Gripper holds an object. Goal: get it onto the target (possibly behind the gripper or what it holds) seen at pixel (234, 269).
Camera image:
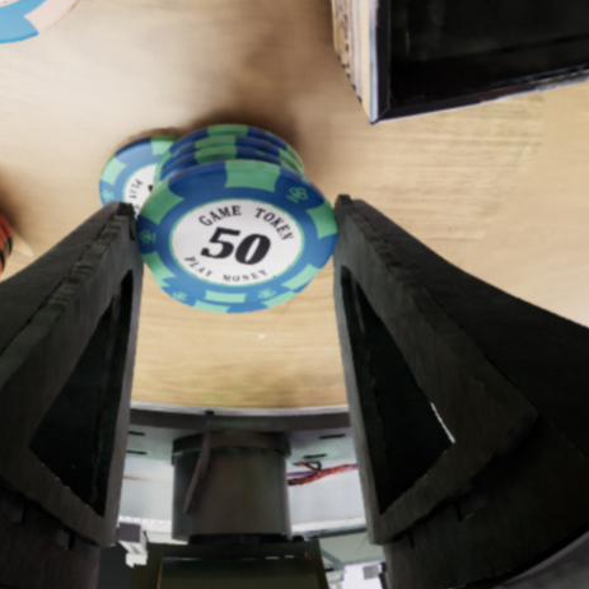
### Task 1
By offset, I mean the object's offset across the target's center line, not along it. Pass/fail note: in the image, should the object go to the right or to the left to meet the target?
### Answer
To the left
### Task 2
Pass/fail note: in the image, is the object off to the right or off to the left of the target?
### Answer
Off to the right
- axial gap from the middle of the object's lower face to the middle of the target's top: 4.3 mm
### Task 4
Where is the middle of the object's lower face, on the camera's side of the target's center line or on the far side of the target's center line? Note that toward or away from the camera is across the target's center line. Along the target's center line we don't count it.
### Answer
camera's side
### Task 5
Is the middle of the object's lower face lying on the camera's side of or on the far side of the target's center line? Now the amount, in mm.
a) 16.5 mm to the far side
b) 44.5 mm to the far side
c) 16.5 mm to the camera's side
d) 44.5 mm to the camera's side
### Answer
c
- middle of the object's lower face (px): (236, 234)
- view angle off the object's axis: 46.8 degrees
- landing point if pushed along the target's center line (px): (235, 220)
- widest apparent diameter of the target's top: 174 px
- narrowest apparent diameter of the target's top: 106 px
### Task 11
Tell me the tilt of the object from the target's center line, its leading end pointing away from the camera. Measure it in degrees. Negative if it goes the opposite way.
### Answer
0.7
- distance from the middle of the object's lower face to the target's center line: 16.6 mm
